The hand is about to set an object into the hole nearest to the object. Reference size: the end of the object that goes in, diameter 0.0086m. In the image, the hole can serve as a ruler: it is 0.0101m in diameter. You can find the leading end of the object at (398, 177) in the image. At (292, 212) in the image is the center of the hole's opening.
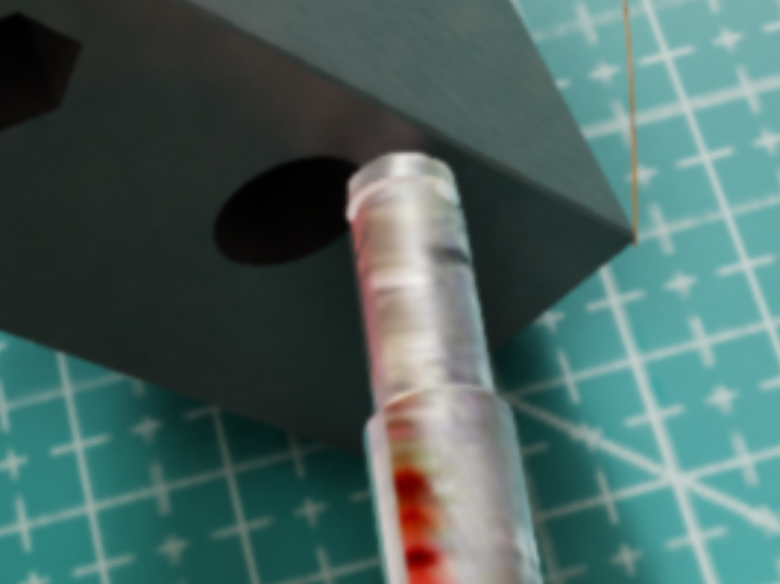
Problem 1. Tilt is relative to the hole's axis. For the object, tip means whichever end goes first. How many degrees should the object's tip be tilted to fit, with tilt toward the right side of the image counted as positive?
-13°

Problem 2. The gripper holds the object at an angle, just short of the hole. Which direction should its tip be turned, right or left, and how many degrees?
Left, 13 degrees

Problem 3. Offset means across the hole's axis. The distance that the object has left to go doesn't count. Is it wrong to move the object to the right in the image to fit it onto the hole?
Yes

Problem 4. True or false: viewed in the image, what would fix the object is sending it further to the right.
False

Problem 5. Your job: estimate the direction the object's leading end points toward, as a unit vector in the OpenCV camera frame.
[-0.14, -0.81, 0.57]

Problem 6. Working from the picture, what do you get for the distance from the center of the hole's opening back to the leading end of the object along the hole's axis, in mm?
1 mm

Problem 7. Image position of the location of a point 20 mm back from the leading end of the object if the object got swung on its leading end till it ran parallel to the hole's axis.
(523, 441)

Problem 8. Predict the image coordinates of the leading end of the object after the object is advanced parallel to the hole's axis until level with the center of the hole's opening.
(390, 161)

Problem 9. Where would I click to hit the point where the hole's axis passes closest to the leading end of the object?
(299, 228)

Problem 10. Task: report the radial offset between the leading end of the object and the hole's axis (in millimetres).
7 mm
